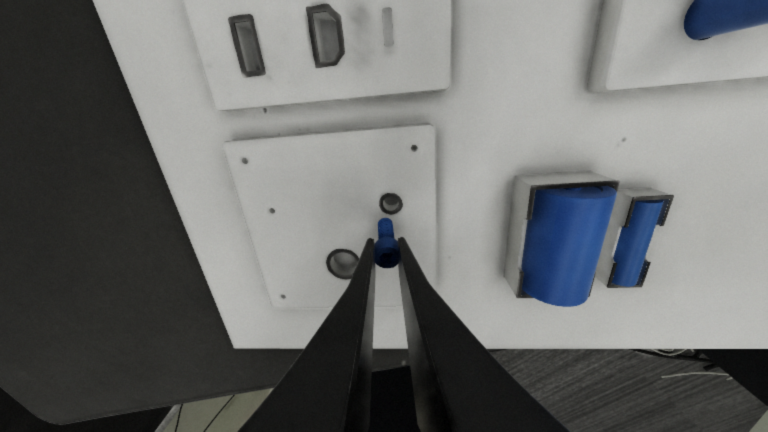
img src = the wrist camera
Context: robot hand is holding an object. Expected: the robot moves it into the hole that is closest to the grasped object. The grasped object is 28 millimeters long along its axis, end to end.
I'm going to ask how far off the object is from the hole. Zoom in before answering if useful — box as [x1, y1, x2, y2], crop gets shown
[340, 170, 440, 270]
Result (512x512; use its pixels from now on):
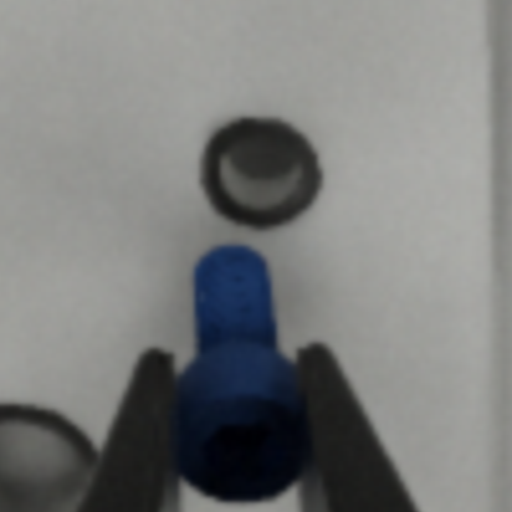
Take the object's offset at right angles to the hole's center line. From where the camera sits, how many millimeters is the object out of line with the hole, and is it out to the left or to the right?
1 mm, to the left
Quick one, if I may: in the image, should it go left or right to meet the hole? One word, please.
right
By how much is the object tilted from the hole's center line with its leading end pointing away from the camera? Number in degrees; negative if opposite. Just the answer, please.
-8.2
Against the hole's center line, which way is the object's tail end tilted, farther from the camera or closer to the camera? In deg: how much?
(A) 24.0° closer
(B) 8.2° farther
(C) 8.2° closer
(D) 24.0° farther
B
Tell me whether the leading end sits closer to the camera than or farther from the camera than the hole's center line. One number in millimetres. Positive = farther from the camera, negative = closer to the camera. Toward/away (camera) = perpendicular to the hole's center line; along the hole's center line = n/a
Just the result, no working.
10
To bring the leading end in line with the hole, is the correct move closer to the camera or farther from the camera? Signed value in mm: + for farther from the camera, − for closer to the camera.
-10
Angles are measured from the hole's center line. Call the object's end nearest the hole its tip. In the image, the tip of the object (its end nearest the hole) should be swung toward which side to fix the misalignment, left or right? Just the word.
right
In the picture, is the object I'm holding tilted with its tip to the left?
Yes
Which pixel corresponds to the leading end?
(231, 273)
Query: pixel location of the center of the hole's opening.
(259, 173)
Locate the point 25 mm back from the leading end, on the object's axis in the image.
(236, 423)
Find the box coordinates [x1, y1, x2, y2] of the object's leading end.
[193, 241, 269, 305]
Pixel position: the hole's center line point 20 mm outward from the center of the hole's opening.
(249, 246)
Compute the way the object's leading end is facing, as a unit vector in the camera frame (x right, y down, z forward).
[-0.01, -0.52, 0.85]
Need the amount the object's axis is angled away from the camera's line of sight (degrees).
32.9°
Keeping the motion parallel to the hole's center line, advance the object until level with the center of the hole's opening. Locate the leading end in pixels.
(234, 256)
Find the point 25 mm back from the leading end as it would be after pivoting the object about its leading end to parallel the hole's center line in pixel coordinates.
(212, 387)
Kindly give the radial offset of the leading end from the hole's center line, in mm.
10 mm
